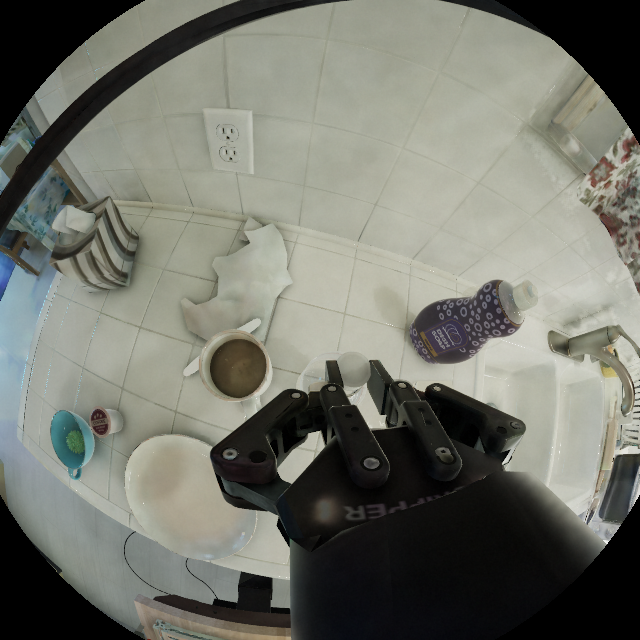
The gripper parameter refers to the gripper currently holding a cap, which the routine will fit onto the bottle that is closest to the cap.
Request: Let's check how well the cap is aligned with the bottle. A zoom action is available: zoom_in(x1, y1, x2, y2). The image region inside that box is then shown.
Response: zoom_in(280, 330, 380, 430)
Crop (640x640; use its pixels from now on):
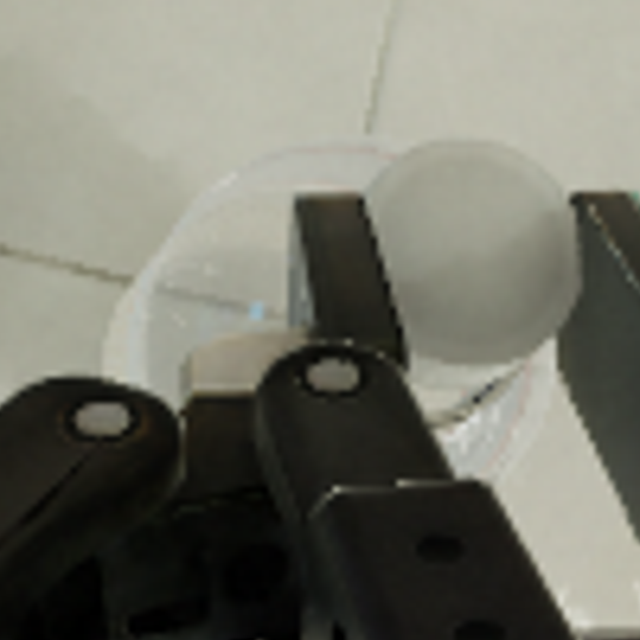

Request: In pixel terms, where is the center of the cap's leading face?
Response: [446, 275]

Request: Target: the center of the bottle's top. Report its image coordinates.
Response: [435, 319]

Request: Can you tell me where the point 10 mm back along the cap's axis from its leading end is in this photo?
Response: [465, 255]

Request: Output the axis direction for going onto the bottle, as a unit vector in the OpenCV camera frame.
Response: [-0.14, 0.29, 0.95]

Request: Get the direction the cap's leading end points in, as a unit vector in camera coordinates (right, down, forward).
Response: [-0.08, 0.41, 0.91]

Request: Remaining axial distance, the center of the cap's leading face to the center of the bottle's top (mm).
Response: Hard to tell when looking along the axis: about 4 to 24 mm. A look from the side would help.

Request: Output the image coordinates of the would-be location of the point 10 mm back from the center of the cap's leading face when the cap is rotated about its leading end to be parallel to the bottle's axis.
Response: [471, 267]

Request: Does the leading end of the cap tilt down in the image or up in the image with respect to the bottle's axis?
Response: down

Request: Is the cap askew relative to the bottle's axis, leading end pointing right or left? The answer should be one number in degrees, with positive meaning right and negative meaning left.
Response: 3

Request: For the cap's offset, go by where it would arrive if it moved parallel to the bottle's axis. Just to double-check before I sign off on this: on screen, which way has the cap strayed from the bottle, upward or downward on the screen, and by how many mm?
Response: Upward, 4 mm

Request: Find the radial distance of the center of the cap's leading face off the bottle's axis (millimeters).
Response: 5 mm
